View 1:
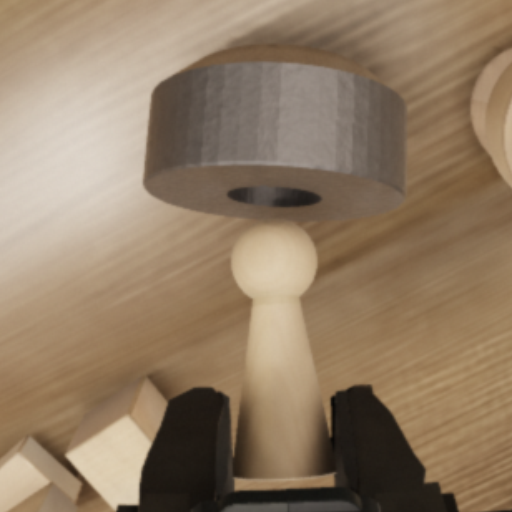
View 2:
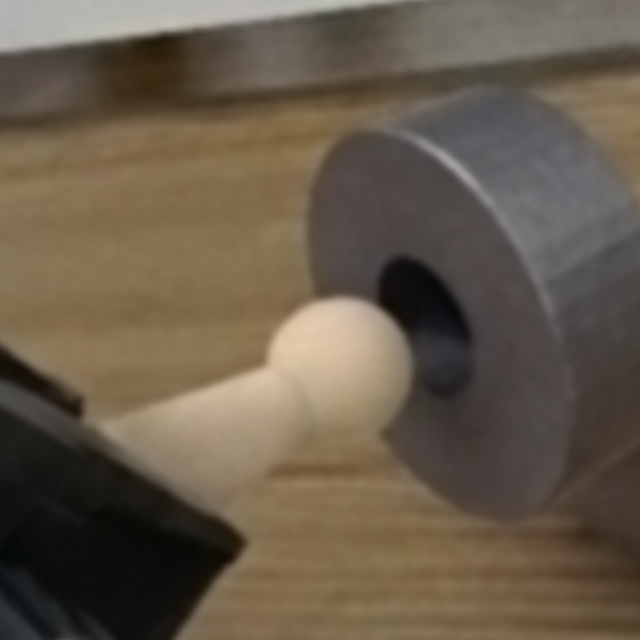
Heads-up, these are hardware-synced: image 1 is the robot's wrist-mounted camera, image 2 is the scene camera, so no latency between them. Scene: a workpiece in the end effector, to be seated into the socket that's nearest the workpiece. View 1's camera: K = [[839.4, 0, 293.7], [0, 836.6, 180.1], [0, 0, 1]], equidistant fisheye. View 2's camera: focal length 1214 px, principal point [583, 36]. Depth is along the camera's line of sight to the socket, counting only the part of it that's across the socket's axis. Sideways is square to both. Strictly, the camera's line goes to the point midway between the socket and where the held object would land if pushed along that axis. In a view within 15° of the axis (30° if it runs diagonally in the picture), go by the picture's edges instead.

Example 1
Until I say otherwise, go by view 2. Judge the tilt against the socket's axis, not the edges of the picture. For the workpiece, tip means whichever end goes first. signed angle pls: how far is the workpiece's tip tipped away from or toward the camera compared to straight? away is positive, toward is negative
+5°

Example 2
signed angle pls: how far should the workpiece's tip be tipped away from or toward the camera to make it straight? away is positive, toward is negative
-5°

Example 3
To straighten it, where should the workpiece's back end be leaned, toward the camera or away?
It should be leaned away from the camera.

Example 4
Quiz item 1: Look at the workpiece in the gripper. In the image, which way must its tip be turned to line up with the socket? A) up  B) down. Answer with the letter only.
B

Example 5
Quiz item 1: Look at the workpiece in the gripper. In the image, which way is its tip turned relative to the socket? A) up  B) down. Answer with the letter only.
A

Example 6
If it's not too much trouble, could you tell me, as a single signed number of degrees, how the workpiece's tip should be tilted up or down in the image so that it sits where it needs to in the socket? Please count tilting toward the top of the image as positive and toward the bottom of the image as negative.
-3°
